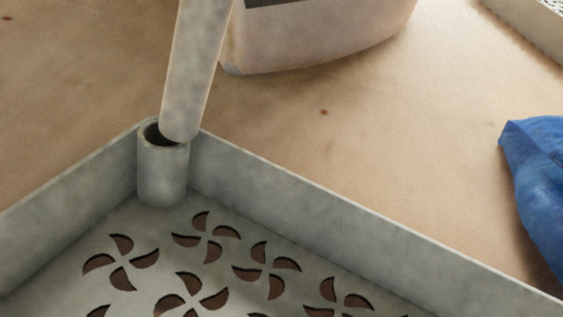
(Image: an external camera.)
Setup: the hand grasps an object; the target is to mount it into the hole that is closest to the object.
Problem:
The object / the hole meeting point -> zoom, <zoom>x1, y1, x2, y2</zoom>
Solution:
<zoom>60, 0, 250, 190</zoom>
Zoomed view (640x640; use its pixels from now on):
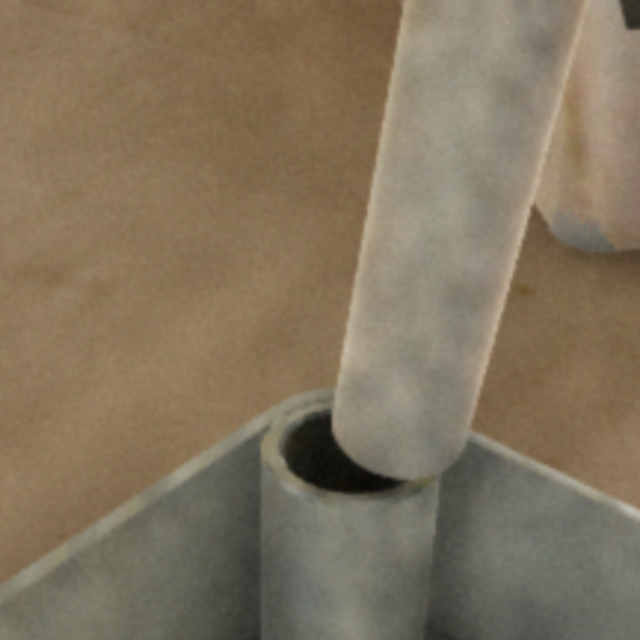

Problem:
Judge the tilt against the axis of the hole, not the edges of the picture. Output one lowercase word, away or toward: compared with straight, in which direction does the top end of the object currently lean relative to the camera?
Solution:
toward

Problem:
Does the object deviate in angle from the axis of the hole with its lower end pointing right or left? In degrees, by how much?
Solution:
Left, 5.4°

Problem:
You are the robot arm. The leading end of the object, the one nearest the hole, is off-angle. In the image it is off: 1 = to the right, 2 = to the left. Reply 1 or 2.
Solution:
2

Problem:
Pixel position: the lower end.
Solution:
(399, 429)

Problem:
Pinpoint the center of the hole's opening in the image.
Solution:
(352, 449)

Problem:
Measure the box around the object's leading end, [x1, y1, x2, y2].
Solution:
[331, 380, 464, 480]

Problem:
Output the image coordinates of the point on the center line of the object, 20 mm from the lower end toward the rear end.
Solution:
(434, 272)

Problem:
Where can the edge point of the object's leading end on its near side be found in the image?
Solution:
(395, 480)

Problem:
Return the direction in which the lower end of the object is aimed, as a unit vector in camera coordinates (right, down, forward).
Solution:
[-0.31, 0.60, 0.74]

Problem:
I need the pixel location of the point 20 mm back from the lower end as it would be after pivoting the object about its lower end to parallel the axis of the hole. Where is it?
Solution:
(413, 238)

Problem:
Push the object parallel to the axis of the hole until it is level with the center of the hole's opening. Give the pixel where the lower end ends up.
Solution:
(397, 448)

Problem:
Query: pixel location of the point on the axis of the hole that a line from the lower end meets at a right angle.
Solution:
(353, 430)

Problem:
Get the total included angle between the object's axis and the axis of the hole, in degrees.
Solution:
13.5°
